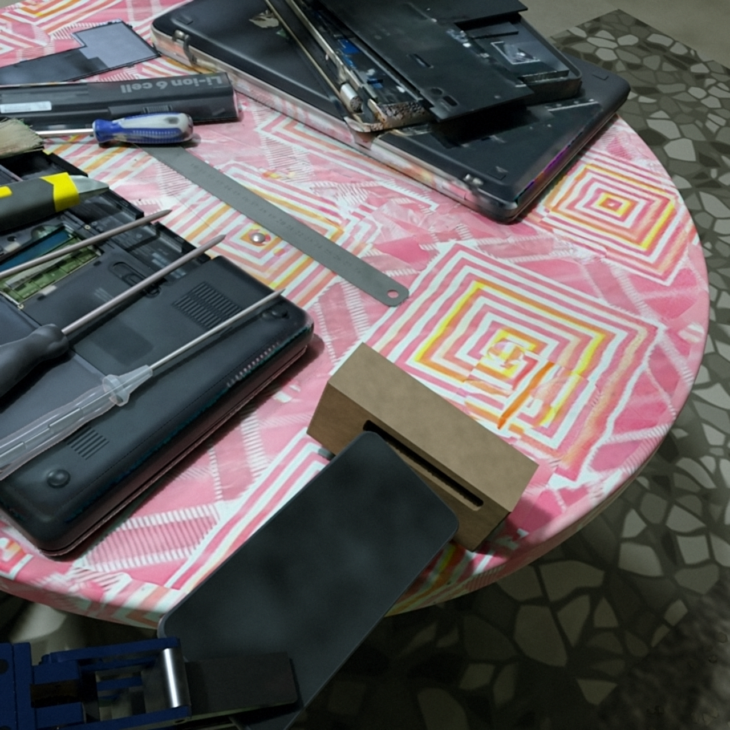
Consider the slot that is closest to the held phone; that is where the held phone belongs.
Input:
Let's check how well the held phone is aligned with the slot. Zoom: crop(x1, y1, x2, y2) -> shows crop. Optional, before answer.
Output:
crop(220, 350, 600, 730)
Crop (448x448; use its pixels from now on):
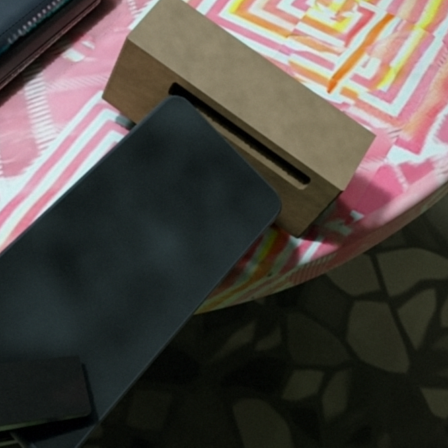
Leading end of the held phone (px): (229, 147)
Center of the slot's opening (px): (237, 135)
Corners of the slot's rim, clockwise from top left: (173, 80), (312, 179), (302, 191), (166, 94)
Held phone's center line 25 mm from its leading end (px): (198, 180)
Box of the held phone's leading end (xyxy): [176, 92, 283, 202]
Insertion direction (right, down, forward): [0.52, -0.60, 0.60]
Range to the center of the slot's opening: 48.4 cm
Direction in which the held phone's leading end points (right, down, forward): [0.60, -0.51, 0.61]
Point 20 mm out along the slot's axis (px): (217, 165)
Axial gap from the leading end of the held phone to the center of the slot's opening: 8.3 mm
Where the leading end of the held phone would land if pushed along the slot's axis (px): (238, 135)
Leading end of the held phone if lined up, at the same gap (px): (229, 147)

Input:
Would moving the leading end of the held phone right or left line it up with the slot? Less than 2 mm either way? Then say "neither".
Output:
neither

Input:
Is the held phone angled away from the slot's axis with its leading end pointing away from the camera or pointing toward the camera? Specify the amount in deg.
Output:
2.1 degrees away

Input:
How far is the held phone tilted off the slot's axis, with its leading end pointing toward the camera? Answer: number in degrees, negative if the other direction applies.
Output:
-2.1

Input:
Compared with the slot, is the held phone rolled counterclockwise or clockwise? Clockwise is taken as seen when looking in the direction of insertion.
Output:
Clockwise

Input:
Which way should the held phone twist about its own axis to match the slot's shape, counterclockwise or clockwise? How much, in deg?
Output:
8.1 degrees counterclockwise

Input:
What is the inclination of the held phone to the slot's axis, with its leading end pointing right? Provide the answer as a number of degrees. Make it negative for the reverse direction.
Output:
+6.8

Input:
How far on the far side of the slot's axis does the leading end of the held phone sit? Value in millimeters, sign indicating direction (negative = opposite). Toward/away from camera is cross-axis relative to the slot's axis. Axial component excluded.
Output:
0.0
